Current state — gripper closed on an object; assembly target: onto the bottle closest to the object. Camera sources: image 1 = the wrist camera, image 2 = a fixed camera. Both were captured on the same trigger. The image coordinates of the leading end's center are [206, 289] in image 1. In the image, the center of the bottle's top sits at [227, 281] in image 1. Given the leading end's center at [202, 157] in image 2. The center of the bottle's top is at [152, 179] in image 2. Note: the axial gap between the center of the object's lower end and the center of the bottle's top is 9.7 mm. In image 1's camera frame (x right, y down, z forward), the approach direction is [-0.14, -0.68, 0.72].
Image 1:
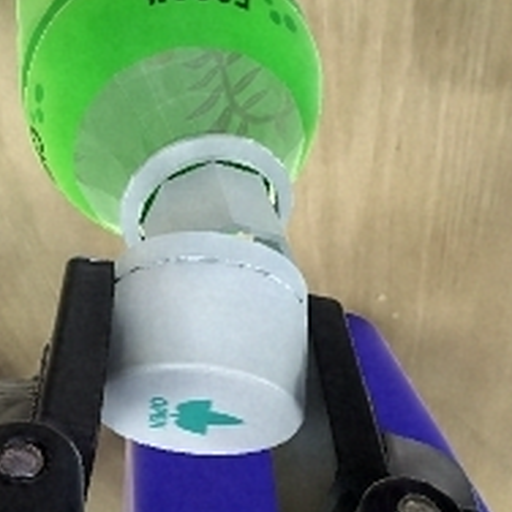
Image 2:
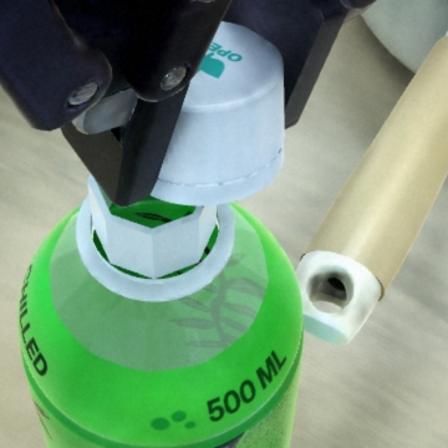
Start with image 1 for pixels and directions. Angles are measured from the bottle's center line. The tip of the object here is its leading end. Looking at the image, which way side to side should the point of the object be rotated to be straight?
Left

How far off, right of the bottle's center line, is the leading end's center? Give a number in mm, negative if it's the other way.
-3

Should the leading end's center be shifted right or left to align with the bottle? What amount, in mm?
Right, 3 mm

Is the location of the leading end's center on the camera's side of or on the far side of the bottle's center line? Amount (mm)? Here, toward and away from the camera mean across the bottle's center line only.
Camera's side, 9 mm

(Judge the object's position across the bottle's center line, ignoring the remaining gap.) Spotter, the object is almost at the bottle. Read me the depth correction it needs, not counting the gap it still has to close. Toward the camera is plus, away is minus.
-9 mm

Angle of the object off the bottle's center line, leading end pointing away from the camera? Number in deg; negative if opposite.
-12.0

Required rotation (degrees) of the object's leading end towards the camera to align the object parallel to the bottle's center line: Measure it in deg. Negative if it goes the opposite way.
-12.0
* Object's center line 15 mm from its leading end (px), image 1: [198, 379]
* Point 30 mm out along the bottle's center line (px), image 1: [269, 425]
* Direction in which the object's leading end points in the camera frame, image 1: [0.10, -0.85, 0.52]
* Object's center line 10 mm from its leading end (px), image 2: [200, 112]
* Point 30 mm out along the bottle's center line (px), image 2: [147, 85]
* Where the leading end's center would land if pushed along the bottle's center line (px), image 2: [202, 185]
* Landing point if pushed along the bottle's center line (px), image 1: [196, 248]
